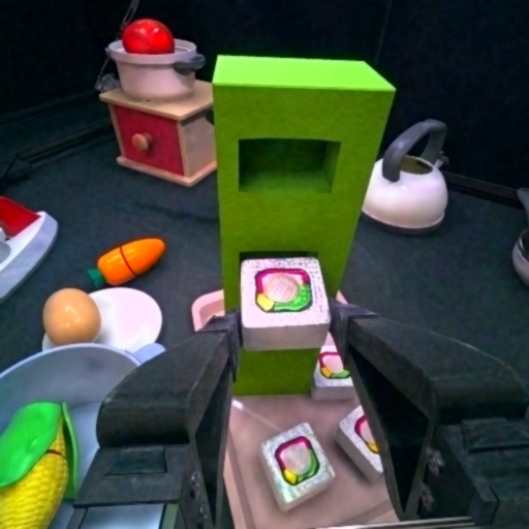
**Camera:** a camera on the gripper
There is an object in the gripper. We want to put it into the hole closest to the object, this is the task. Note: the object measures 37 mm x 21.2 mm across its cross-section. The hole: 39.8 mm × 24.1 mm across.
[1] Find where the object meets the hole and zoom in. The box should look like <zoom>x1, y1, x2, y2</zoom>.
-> <zoom>220, 210, 360, 350</zoom>
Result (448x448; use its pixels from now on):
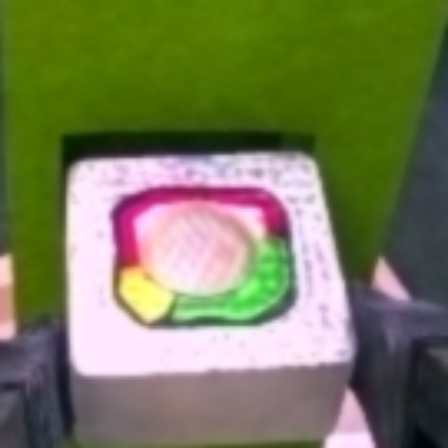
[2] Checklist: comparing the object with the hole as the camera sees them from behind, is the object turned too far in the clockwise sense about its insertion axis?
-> No
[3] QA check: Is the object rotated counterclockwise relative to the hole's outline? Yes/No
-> Yes
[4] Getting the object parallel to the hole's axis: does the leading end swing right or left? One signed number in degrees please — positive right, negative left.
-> 0
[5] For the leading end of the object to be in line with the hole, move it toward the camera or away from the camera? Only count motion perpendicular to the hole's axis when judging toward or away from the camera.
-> Away
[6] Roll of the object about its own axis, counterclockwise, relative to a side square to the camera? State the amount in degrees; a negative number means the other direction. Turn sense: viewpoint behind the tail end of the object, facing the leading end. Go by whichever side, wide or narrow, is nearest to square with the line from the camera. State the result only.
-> -7
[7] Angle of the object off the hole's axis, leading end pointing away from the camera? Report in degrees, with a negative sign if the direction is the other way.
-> -5
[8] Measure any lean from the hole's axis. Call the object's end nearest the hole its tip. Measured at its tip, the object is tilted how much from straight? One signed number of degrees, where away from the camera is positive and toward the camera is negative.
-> -5°
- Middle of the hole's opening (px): (184, 186)
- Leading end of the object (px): (187, 198)
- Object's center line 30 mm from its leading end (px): (206, 362)
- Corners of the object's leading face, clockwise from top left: (69, 158), (310, 150), (295, 234), (74, 243)
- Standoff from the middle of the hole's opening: 6 mm
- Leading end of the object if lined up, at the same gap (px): (188, 213)
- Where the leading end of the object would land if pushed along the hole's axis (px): (184, 172)
